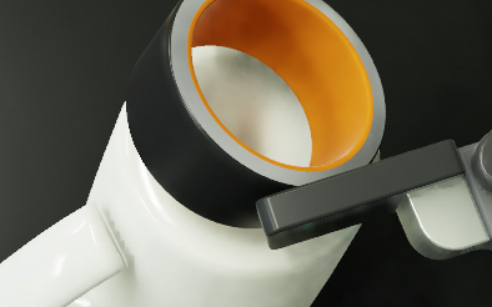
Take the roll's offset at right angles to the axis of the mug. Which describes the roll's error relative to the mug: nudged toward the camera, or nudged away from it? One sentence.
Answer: It's nudged toward the camera.
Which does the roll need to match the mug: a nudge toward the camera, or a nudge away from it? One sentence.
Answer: It needs a nudge away from the camera.
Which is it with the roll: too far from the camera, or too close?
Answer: Too close to the camera, 3.9 mm.
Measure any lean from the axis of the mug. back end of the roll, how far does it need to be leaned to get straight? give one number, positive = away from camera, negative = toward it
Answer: -10°
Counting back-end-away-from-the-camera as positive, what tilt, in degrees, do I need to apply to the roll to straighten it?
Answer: -10 degrees
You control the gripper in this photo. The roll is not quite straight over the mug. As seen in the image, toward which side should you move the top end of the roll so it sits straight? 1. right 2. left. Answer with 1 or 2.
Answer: 2
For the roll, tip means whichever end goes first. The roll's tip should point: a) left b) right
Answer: b
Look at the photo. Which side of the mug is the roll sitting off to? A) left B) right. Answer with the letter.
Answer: A
